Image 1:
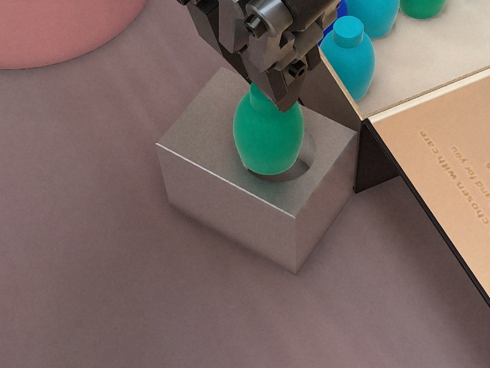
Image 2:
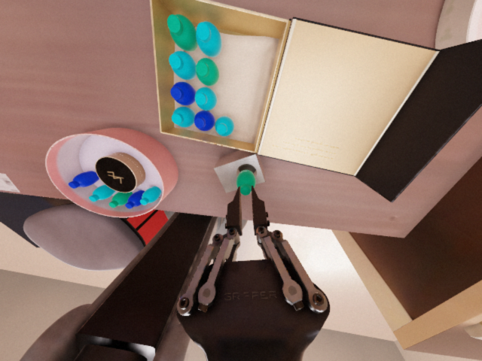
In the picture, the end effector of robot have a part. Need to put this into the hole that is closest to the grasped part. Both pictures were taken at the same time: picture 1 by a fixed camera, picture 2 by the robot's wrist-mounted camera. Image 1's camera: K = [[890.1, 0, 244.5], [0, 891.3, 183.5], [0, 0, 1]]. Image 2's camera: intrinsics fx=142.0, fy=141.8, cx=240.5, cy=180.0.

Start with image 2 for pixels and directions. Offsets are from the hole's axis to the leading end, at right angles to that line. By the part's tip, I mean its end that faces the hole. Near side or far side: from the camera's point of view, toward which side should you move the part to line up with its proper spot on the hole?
Near side
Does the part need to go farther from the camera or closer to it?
Closer to the camera, by 4.1 mm.
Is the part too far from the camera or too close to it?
Too far from the camera, by 4.1 mm.
